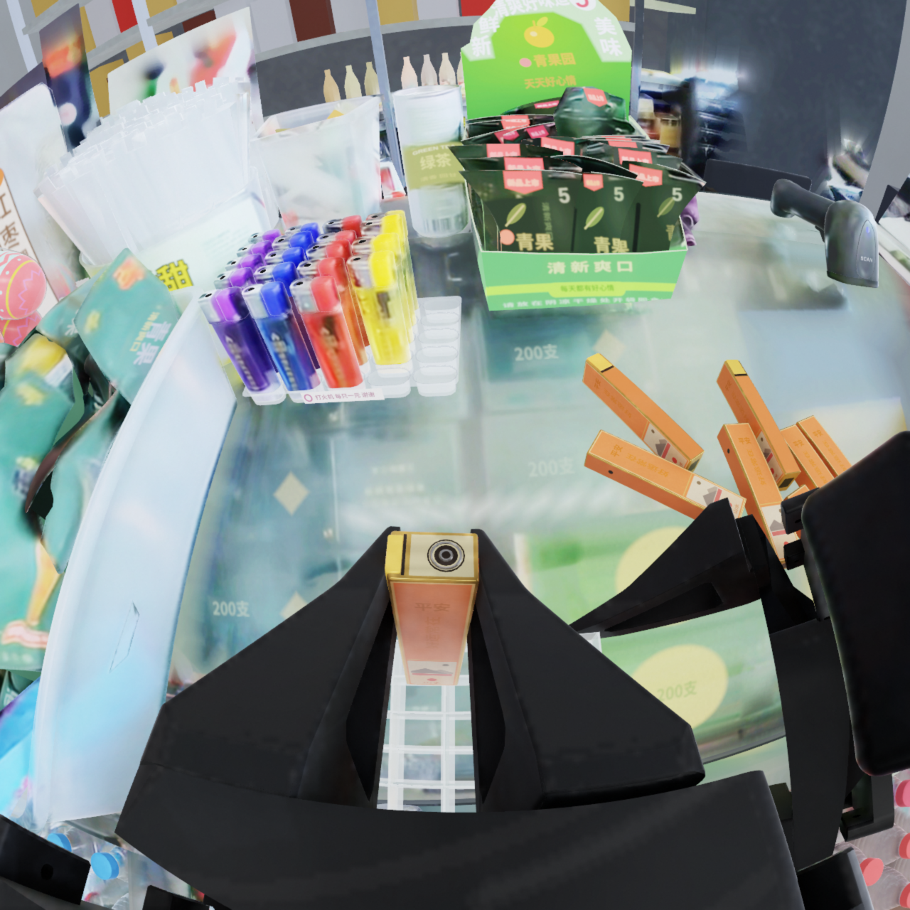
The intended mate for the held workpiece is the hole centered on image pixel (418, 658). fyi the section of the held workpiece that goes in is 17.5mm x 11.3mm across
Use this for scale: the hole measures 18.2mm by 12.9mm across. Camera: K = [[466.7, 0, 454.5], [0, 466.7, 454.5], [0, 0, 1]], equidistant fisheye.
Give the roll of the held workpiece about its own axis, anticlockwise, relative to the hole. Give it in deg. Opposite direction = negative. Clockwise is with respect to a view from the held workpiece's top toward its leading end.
-1
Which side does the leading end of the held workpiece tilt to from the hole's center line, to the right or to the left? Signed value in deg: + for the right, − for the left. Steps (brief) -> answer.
Leading end at (432,670)
50 mm back along its center line: (432,616)
If it were straight, that would be at (406,634)
The difference has a component of 25.0 px to the right
At about 4.01 px/mm, that's 25.0 / 4.01 = 6.2 mm
Its top leans asin(6.2 / 50) = 7° that way, so its leading end points to the left
Answer: -7
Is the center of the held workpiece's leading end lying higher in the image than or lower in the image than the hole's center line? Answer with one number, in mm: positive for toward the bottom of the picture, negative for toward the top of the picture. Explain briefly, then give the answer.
Leading end at (432,670), hole at (418,658)
Gap along the axis ≈ 11.7 mm
Pushed straight in, it lands at (436,675)
Its miss has a component of 17.0 px toward the bottom of the picture
Scale that way ≈ 2.58 px/mm
Offset = 17.0 / 2.58 = 6.6 mm
Answer: 6.6
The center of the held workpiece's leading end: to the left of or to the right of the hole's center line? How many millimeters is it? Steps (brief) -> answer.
Leading end at (432,670), hole at (418,658)
Gap along the axis ≈ 11.7 mm
Pushed straight in, it lands at (436,675)
Its miss has a component of 17.8 px to the right
Scale that way ≈ 2.69 px/mm
Offset = 17.8 / 2.69 = 6.6 mm
Answer: right, 6.6 mm
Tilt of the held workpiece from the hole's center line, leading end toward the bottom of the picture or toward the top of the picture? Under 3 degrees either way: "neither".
down
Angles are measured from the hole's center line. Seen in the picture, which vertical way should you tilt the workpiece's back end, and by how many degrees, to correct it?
Down, 6°
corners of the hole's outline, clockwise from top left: (395,642), (443,641), (443,674), (394,675)
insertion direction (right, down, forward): [0.08, 0.59, 0.80]
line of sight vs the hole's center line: 15 degrees
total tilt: 9 degrees
